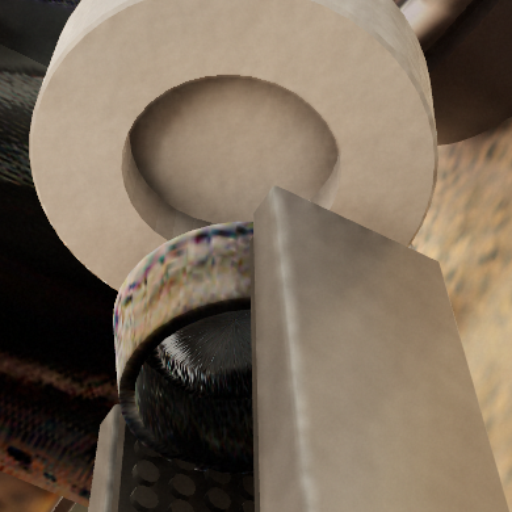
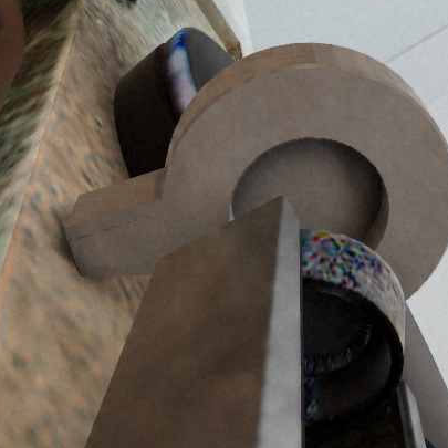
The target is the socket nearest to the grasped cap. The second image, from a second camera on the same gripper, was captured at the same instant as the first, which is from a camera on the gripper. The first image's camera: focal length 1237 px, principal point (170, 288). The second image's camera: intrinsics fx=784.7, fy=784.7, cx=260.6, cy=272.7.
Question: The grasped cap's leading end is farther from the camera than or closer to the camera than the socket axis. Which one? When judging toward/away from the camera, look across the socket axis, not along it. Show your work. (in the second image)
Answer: The second image: leading end at (312, 303), socket at (309, 214)
The first image: leading end at (233, 306), socket at (230, 171)
Let g be the gap along the axis, d the offset away from the second image's camera, and s the offset to the right in the second image
s ≈ -1.8 mm
In the second image it looks 13.9 mm out along the axis: 0.44 g + 0.9 d + 0.01 s = 13.9
In the first image it looks 16.2 mm out along the axis: 0.55 g - 0.58 d - 0.6 s = 16.2
Solving: g = 28.9 mm, d = 1.3 mm
Answer: farther
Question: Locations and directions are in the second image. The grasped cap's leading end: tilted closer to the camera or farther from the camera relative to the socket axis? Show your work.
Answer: Leading end at (312, 303)
10 mm back along its center line: (305, 344)
If it were straight, that would be at (317, 338)
The difference has a component of 4.3 px farther from the camera
At about 5.54 px/mm, that's 4.3 / 5.54 = 0.8 mm
Its back end leans asin(0.8 / 10) = 5° that way, so its leading end points closer to the camera
Answer: closer
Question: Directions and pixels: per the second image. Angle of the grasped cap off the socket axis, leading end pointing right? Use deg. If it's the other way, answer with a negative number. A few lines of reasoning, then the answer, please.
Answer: Leading end at (312, 303)
10 mm back along its center line: (305, 344)
If it were straight, that would be at (317, 338)
The difference has a component of 12.4 px left
At about 6.73 px/mm, that's 12.4 / 6.73 = 1.8 mm
Its back end leans asin(1.8 / 10) = 10° that way, so its leading end points right
Answer: +10
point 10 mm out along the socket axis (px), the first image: (225, 212)
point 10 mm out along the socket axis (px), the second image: (313, 238)
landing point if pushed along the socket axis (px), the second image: (300, 223)
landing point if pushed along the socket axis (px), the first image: (246, 175)
